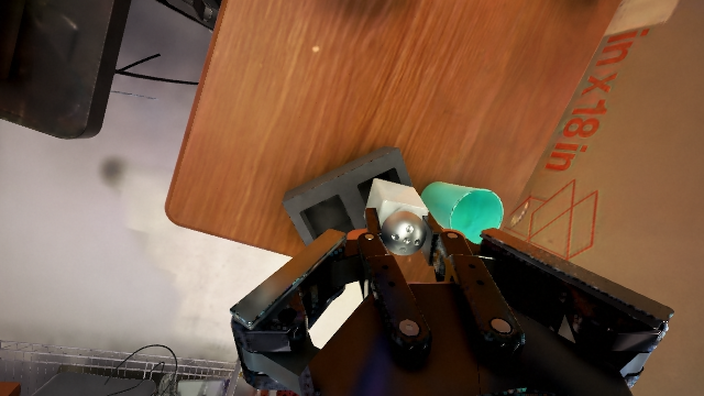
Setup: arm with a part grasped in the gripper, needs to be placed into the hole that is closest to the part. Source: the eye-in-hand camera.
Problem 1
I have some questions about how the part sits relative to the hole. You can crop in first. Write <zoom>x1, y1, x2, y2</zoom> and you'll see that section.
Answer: <zoom>320, 80, 500, 260</zoom>
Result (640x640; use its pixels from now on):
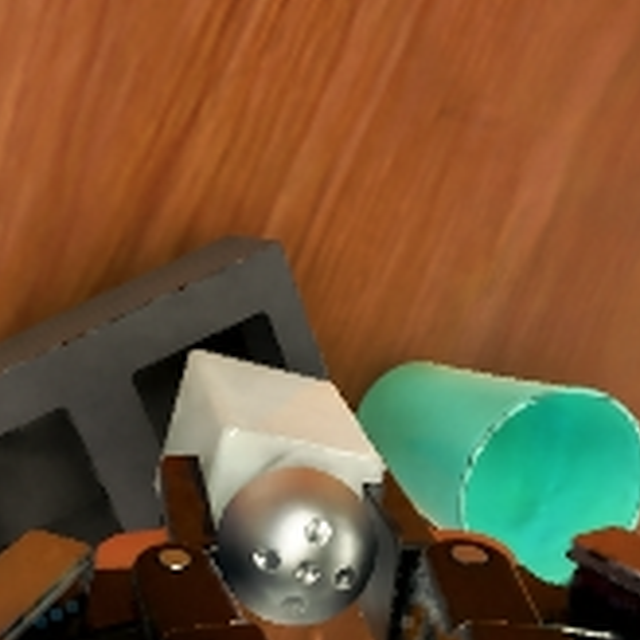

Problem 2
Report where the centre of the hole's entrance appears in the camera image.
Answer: (225, 408)

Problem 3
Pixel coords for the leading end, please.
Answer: (242, 436)

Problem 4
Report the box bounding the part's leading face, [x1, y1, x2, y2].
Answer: [152, 346, 336, 521]

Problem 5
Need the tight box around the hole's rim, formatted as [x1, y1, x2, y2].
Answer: [129, 309, 315, 504]

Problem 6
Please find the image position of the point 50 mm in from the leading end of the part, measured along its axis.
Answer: (276, 507)

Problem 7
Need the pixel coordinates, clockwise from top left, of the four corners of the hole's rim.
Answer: (129, 374), (266, 309), (315, 441), (185, 504)

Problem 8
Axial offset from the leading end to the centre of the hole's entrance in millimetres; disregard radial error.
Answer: 6.4 mm

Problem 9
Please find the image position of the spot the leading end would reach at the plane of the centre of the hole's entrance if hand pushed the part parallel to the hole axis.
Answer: (234, 429)

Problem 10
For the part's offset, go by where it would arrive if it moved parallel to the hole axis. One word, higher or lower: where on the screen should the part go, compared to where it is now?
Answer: higher

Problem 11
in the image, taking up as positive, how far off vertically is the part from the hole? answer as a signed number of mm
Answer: -5.3 mm

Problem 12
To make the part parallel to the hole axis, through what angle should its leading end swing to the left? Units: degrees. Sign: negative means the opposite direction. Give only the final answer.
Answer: 12

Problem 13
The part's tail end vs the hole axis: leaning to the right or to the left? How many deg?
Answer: left, 12 degrees

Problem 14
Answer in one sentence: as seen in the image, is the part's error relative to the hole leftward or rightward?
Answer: Its error is rightward.

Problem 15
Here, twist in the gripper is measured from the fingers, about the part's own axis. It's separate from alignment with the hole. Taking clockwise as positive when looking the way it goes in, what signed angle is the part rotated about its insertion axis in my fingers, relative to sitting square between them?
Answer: 15°

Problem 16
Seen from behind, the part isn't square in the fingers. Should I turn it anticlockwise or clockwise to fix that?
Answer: anticlockwise
